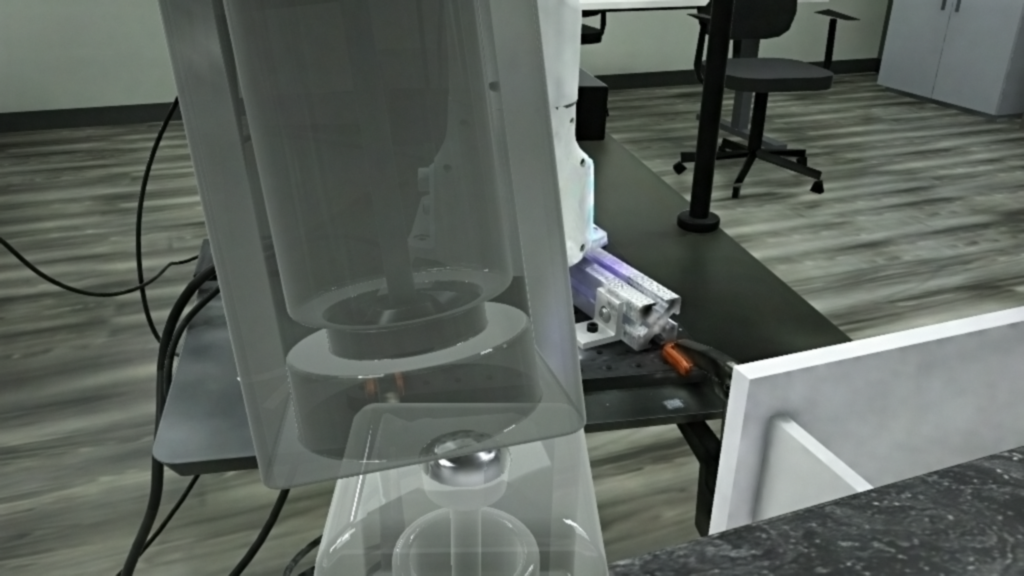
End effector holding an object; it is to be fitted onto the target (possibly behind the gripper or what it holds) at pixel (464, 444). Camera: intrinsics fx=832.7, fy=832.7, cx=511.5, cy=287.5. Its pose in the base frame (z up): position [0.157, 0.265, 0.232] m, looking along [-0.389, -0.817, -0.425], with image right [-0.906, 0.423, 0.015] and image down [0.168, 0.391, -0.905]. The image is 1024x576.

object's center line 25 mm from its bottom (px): (396, 261)
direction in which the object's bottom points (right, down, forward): [0.13, 0.96, 0.23]
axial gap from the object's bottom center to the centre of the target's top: 9.7 mm
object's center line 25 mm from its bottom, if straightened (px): (415, 269)
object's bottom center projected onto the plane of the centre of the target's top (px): (422, 454)
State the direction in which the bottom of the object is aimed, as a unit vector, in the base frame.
[-0.05, 0.24, -0.97]
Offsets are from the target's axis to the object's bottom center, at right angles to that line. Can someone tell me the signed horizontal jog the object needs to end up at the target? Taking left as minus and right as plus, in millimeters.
+7.4 mm
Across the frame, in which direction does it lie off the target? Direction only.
left
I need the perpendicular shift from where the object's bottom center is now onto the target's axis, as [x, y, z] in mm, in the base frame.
[-7.7, 0.2, 0.0]
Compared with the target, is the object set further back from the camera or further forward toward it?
Further forward
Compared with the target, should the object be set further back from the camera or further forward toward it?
Further back
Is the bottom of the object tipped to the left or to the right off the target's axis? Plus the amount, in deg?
7 degrees right
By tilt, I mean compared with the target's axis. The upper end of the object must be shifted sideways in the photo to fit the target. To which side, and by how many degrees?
Right, 7°
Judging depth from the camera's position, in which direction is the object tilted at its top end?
Away from the camera's position
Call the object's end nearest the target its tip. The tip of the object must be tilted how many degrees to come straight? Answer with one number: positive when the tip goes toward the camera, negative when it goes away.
-12°
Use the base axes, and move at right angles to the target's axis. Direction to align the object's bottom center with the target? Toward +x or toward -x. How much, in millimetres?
7.7 mm -x
